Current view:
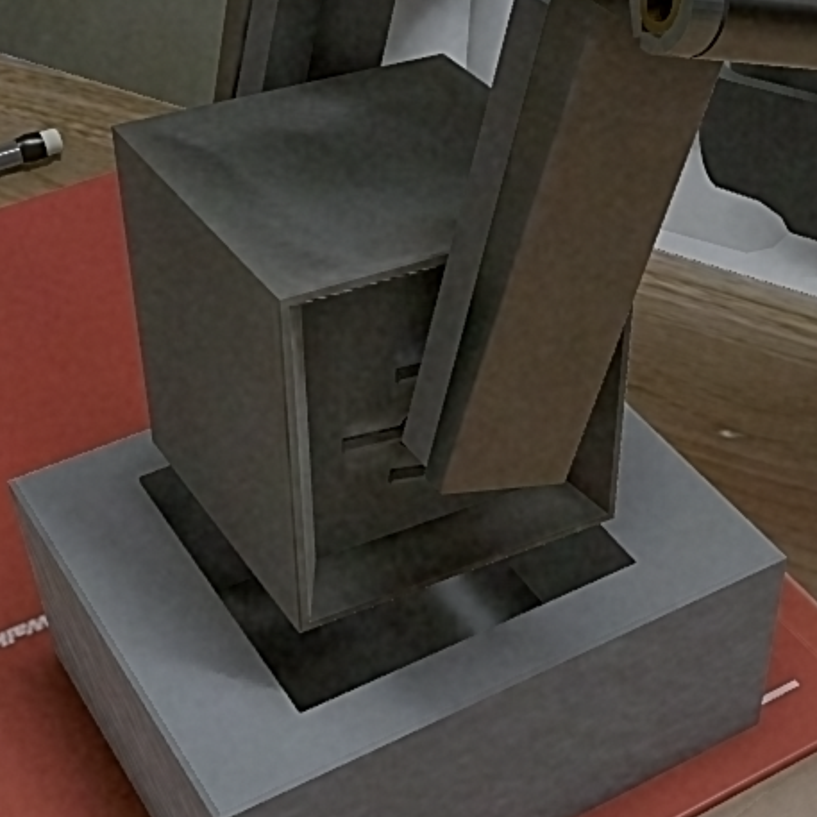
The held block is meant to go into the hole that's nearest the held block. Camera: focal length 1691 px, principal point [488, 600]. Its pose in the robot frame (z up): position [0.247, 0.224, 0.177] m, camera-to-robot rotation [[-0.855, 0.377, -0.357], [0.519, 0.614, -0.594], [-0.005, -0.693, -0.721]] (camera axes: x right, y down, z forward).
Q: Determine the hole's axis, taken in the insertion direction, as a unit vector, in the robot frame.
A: [0.00, 0.00, -1.00]
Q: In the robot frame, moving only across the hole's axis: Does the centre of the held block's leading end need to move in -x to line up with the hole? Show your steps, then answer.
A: Move right ≈ -0.1 mm, along [-0.90, 0.44, 0.00]
Move away from the camera ≈ -1.3 mm, along [-0.44, -0.90, 0.00]
x: -0.1 × -0.9 + -1.3 × -0.44 = 0.7 mm
Final answer: No
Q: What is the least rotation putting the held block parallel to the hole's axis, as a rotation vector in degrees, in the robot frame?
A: [-4, 4, 0]
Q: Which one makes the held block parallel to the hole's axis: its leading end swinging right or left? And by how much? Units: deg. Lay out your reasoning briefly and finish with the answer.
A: Leading end at [377, 478]
50 mm back along its center line: [370, 188]
If it were straight, that would be at [358, 206]
The difference has a component of 12.8 px right
At about 7.27 px/mm, that's 12.8 / 7.27 = 1.8 mm
Its top leans asin(1.8 / 50) = 2° that way, so its leading end points left
Final answer: Right, 2°
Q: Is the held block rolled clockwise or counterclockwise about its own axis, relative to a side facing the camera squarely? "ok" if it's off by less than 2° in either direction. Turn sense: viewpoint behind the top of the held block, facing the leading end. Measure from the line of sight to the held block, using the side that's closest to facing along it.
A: Counterclockwise
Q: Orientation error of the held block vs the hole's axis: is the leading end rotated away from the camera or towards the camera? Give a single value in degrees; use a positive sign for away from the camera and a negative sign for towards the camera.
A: -5
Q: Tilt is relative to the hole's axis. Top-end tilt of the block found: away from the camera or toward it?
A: The top end is tilted 5° away from the camera.
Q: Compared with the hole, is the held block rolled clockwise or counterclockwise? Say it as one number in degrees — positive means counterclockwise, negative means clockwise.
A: 0
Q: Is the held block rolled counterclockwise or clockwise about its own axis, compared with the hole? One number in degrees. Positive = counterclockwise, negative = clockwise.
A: 0
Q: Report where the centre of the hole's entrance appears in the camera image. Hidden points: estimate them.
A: [380, 519]
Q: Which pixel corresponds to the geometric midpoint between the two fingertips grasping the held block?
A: [359, 374]
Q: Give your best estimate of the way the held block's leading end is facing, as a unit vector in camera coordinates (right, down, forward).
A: [-0.02, 0.76, 0.65]
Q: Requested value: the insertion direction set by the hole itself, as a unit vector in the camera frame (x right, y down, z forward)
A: [0.00, 0.69, 0.72]
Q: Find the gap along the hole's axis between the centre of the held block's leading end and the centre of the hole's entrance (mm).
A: 7.5 mm
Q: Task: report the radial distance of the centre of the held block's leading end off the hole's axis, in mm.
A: 1.3 mm
